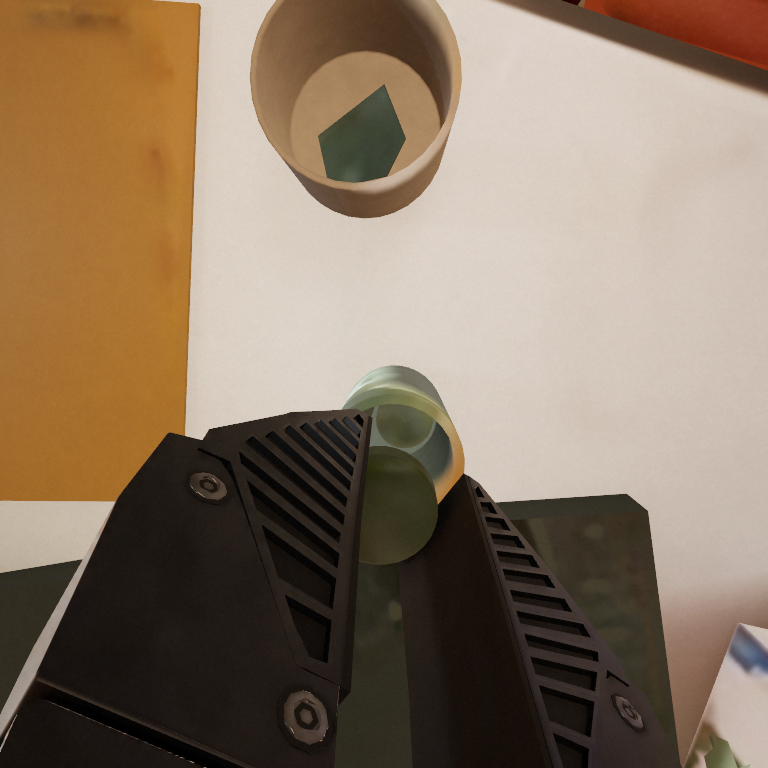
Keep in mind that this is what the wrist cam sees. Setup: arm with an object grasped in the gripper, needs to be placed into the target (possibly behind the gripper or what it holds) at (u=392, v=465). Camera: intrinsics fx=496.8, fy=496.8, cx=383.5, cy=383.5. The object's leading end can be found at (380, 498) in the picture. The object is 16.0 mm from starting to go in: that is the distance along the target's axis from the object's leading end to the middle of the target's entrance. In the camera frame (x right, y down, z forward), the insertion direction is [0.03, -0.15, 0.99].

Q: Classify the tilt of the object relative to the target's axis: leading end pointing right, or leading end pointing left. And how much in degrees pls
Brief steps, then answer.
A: Leading end at (380, 498)
10 mm back along its center line: (378, 518)
If it were straight, that would be at (378, 516)
The difference has a component of 0.3 px left
At about 4.7 px/mm, that's 0.3 / 4.7 = 0.1 mm
Its tail end leans asin(0.1 / 10) = 1° that way, so its leading end points right
Final answer: right, 1°
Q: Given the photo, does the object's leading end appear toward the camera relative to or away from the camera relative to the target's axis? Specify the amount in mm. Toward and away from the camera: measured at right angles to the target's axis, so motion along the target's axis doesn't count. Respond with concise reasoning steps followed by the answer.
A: Leading end at (380, 498), target at (392, 465)
Gap along the axis ≈ 16.0 mm
Pushed straight in, it lands at (382, 475)
Its miss has a component of 11.1 px away from the camera
Scale that way ≈ 3.64 px/mm
Offset = 11.1 / 3.64 = 3.0 mm
Final answer: away, 3.0 mm
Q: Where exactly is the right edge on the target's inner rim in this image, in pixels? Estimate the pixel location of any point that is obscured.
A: (455, 469)
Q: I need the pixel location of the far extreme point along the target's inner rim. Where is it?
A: (389, 524)
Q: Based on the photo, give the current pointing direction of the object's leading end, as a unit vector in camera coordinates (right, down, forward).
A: [0.03, -0.18, 0.98]
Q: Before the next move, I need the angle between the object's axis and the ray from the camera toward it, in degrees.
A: 24°
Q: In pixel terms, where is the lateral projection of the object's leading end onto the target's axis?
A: (392, 487)
